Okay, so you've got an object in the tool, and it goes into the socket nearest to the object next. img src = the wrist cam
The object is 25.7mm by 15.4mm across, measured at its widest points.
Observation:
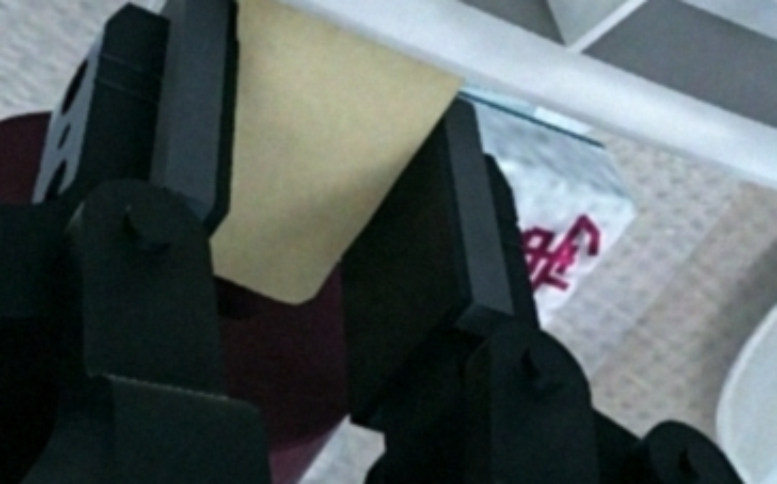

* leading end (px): (217, 242)
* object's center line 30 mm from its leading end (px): (338, 57)
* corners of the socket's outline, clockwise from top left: (68, 198), (245, 244), (263, 326), (74, 283)
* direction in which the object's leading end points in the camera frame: [-0.52, 0.76, 0.39]
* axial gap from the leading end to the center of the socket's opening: 14 mm
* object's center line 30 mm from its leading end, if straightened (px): (334, 54)
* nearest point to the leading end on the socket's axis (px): (211, 187)
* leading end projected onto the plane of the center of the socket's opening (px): (169, 319)

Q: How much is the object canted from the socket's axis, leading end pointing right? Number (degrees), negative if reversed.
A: -1

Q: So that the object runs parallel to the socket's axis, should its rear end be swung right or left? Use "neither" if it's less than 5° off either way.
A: neither

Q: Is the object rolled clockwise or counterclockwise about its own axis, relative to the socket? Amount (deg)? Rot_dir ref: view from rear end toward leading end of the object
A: clockwise, 9°

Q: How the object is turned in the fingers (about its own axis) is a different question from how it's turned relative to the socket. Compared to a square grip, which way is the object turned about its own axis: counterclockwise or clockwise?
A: clockwise

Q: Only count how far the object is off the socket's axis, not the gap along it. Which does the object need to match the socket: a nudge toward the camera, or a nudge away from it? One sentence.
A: It needs a nudge away from the camera.

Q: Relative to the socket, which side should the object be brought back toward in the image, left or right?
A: Left

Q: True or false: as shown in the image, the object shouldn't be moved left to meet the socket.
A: False

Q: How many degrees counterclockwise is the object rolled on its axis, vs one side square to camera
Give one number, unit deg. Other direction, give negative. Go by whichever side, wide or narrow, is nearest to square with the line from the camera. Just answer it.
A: 19
